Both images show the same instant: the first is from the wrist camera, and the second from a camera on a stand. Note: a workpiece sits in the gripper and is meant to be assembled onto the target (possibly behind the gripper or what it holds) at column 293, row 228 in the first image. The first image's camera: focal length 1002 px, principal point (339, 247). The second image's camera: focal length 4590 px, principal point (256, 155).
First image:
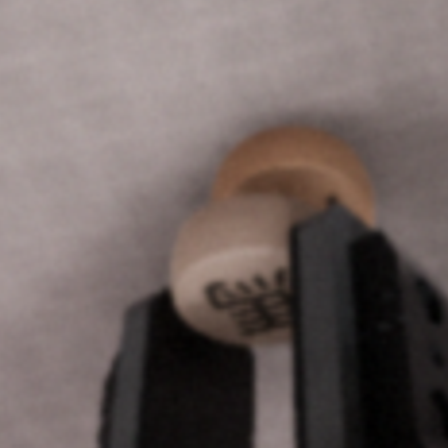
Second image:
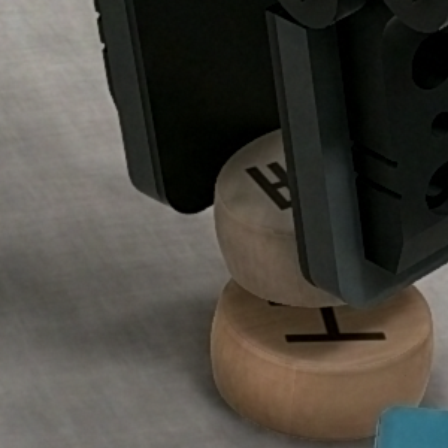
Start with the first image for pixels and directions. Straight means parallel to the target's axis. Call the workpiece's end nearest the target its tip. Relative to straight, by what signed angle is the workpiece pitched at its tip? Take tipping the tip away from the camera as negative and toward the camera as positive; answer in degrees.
+11°
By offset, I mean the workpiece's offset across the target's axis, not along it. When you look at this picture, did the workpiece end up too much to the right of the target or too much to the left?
left
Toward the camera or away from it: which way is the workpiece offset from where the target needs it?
Toward
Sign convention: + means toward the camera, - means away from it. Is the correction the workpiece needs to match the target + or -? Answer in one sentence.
The correction is -.
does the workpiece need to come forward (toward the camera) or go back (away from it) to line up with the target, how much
back, 1 mm
